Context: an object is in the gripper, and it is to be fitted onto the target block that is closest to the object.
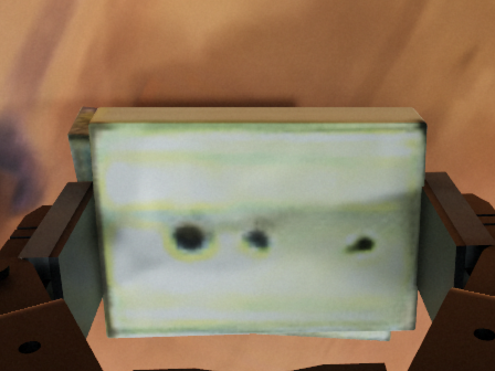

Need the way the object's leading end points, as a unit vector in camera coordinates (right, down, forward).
[-0.01, -0.34, 0.94]

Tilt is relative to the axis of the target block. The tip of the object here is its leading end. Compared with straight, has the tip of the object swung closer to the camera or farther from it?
farther

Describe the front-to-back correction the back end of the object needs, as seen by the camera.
Leaning away from the camera

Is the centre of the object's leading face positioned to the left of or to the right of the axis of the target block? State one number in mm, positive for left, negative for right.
-4

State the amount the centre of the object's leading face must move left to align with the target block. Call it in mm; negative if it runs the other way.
4

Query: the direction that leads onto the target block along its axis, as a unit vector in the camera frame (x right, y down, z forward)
[-0.03, -0.41, 0.91]

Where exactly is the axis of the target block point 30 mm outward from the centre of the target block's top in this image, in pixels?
[241, 332]

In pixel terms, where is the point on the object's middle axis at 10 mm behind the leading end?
[257, 232]

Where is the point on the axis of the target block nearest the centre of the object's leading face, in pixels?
[241, 252]

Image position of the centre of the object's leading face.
[257, 211]

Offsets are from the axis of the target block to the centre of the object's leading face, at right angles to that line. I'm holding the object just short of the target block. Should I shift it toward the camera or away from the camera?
I should shift it away from the camera.

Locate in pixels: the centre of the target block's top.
[240, 245]

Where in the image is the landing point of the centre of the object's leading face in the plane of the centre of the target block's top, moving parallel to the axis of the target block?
[256, 205]
